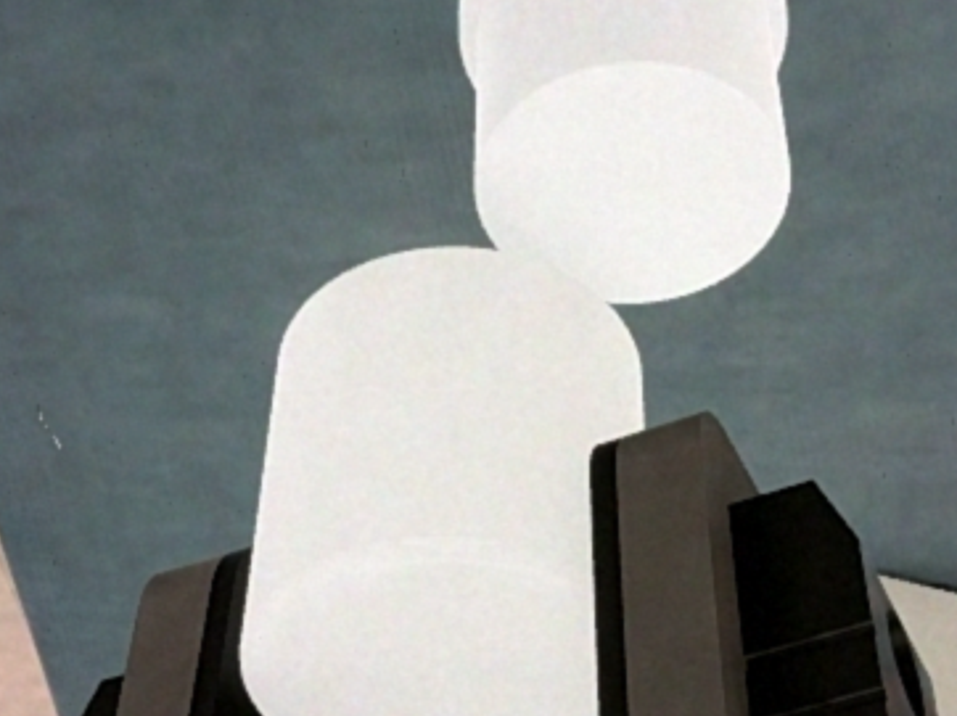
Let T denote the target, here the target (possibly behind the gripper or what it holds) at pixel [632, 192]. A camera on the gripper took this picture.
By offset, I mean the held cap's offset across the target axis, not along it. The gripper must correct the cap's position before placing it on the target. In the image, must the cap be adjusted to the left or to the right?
To the right
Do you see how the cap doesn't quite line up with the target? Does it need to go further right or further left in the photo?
It needs to go further right.
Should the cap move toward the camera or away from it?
toward
